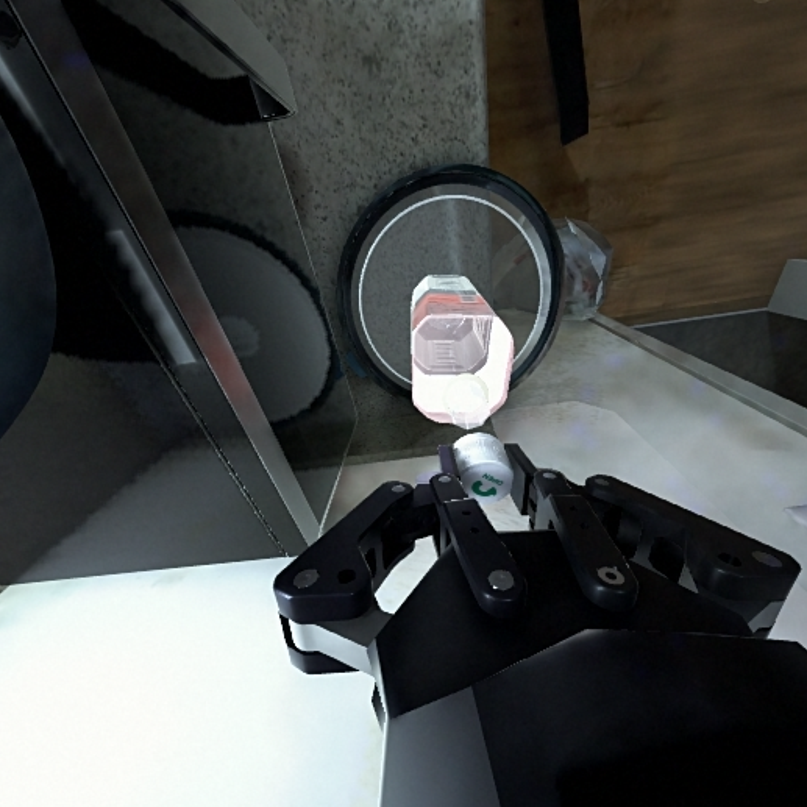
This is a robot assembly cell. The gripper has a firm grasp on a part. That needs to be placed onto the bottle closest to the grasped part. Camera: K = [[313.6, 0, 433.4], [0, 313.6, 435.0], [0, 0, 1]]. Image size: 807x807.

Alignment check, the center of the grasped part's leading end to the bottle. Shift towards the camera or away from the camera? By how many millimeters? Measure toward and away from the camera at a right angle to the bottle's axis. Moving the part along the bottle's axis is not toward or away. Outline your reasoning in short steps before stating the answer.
Leading end at (475, 456), bottle at (470, 412)
Gap along the axis ≈ 31.8 mm
Pushed straight on, it lands at (468, 425)
Its miss has a component of 12.7 px away from the camera
Scale that way ≈ 1.36 px/mm
Offset = 12.7 / 1.36 = 9.3 mm
Answer: towards, 9.3 mm

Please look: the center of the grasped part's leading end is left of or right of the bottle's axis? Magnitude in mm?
left, 2.7 mm

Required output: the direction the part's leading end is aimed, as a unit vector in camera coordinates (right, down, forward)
[-0.05, -0.56, 0.83]
